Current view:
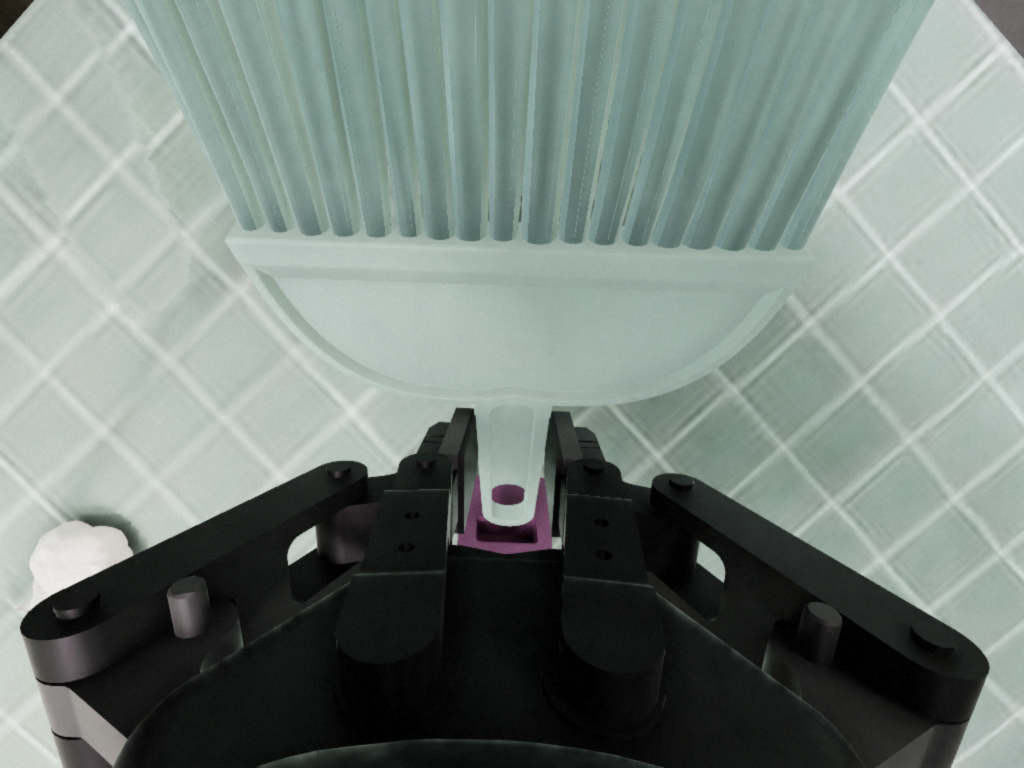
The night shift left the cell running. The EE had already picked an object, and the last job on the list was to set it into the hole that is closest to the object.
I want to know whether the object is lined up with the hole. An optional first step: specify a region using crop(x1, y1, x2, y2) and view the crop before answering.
crop(410, 340, 650, 580)
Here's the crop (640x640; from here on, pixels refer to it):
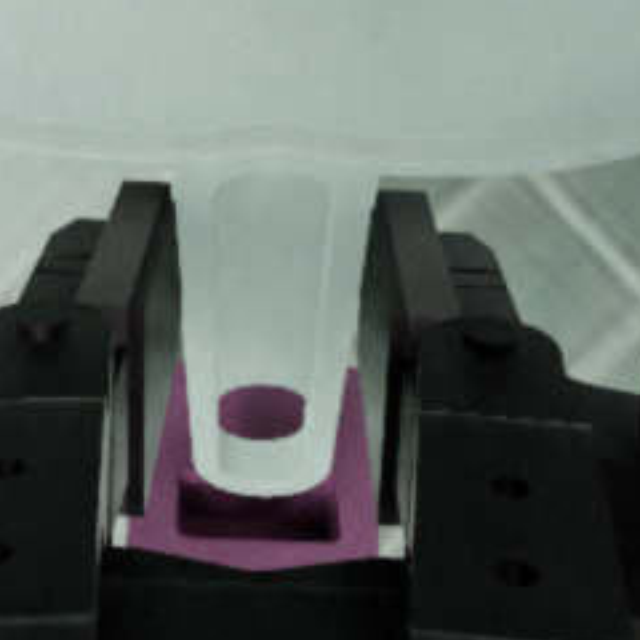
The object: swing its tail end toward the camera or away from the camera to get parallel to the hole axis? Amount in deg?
away, 12.1°
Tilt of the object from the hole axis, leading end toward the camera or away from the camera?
away
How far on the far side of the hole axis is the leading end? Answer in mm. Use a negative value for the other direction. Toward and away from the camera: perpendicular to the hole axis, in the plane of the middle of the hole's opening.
4
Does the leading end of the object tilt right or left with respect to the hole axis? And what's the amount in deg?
right, 0.3°
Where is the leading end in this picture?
(258, 474)
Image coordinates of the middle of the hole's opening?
(257, 504)
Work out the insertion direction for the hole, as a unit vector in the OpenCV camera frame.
[-0.05, 0.80, 0.60]
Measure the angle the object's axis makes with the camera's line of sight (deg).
26.1°
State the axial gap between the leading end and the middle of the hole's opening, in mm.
2 mm
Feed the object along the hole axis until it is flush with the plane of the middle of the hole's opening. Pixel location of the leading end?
(257, 484)
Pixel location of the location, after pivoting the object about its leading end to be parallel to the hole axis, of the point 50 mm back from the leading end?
(274, 232)
